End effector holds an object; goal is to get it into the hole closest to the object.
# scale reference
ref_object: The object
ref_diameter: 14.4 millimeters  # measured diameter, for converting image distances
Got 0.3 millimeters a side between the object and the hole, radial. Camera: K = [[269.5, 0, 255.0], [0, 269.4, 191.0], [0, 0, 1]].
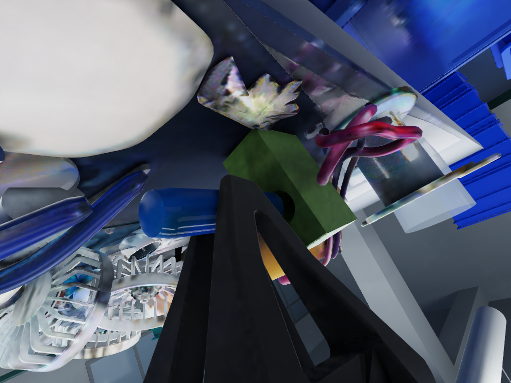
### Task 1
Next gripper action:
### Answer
Tilt the object's rear end 5° toward the bottom of the picture, pivoting on its leading end. Shift the object 3.4 mm nearer to the camera. Then guide it straight in.
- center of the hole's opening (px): [279, 207]
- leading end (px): [271, 208]
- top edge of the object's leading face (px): [269, 192]
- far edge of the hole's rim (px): [264, 210]
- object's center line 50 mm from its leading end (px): [171, 213]
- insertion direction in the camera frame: [0.60, -0.06, 0.80]
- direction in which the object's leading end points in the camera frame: [0.62, 0.02, 0.79]
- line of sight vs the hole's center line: 32°
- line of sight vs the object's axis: 35°
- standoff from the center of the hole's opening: 0.8 mm
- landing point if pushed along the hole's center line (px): [272, 208]
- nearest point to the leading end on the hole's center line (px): [278, 208]
